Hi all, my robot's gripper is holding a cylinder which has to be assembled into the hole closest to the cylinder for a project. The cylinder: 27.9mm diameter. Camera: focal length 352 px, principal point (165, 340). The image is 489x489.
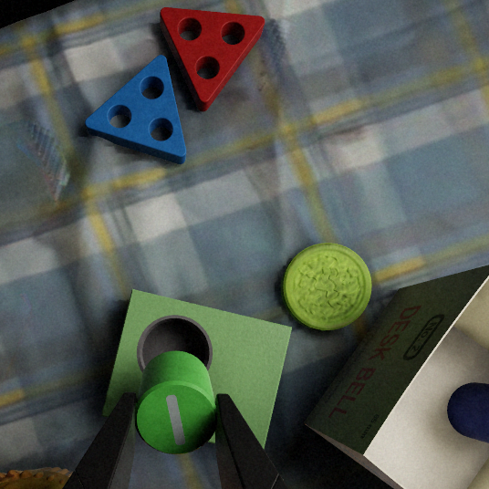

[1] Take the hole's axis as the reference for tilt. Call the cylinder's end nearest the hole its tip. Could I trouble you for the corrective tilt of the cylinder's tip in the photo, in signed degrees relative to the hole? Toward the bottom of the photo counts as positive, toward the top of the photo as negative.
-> +20°

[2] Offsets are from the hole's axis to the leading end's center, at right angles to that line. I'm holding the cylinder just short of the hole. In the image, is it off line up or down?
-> down

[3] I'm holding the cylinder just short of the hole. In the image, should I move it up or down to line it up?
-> up

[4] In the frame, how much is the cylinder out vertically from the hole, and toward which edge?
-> 12 mm, toward the bottom edge
